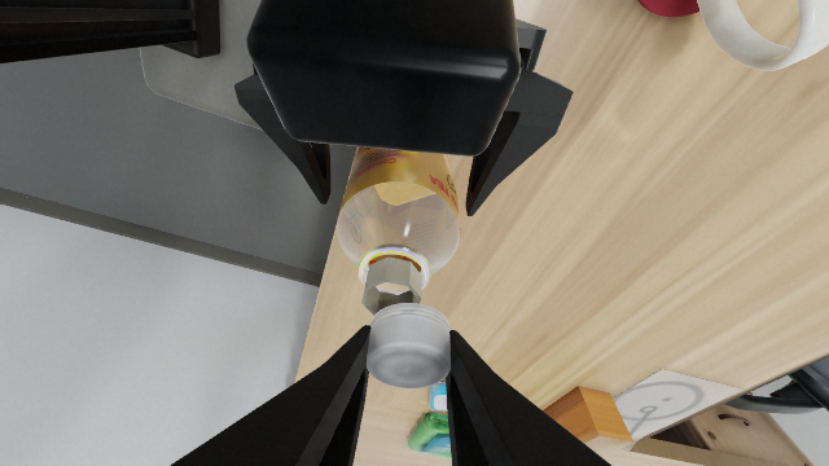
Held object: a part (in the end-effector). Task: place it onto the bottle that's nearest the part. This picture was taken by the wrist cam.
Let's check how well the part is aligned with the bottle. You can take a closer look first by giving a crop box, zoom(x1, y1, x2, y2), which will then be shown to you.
zoom(310, 220, 500, 410)
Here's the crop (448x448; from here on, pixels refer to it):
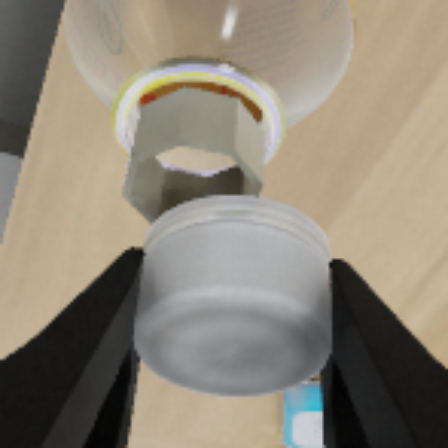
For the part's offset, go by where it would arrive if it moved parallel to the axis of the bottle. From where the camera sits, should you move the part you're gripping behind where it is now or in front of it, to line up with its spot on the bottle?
In front
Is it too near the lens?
No
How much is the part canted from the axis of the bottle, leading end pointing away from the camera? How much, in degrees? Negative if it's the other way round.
-1
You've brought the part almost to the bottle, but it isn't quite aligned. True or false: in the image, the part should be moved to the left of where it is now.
True
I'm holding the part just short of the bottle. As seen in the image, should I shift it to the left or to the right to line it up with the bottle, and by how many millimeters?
To the left, 8.1 mm
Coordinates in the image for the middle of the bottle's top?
(191, 190)
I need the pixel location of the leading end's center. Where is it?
(236, 255)
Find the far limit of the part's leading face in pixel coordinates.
(231, 307)
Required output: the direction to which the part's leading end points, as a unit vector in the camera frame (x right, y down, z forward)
[0.03, -0.60, 0.80]
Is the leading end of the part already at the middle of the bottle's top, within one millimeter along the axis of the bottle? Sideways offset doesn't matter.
no
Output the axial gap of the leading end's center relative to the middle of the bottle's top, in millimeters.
9.2 mm
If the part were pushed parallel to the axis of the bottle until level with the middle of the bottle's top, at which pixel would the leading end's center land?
(238, 209)
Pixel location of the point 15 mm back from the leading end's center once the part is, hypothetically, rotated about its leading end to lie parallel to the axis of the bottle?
(233, 345)
